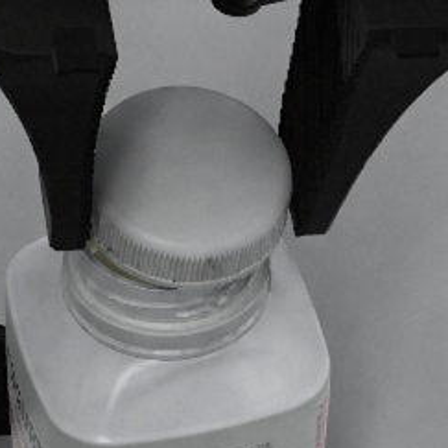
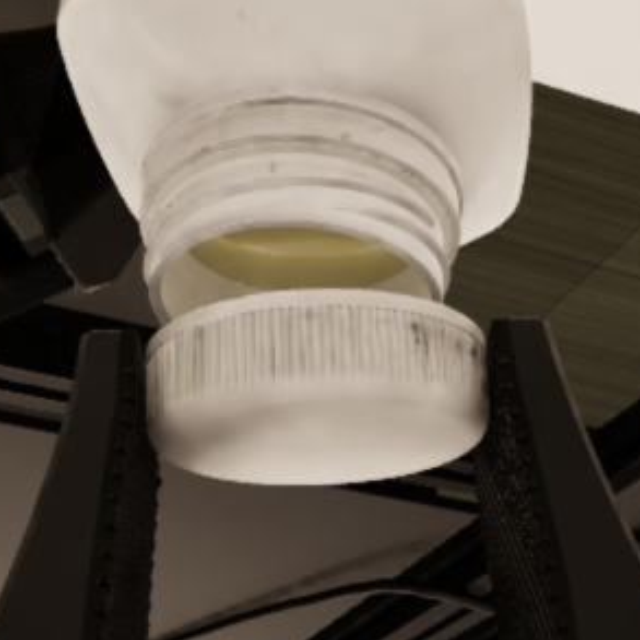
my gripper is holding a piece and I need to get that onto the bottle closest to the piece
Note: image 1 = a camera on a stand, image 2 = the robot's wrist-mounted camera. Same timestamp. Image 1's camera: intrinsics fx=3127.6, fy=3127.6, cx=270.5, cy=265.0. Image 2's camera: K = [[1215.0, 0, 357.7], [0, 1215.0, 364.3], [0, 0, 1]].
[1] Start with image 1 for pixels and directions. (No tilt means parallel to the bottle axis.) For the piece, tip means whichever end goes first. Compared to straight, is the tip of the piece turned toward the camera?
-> No

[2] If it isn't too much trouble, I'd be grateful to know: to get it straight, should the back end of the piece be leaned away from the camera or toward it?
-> Away

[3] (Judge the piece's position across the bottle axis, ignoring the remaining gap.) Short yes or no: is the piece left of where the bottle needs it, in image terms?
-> No

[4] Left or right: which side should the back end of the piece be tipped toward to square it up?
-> Left

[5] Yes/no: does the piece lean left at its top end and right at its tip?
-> no
